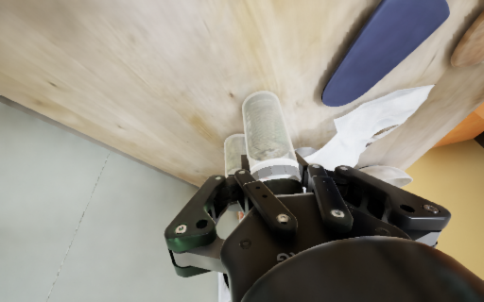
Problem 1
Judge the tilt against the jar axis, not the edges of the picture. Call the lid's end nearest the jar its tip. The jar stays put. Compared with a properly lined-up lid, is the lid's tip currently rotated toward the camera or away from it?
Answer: The tip is rotated 4° away from the camera.
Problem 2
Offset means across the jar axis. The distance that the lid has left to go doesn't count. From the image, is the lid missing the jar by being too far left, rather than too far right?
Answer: Yes
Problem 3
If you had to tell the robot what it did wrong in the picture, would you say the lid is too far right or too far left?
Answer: I'd say it's too far left.
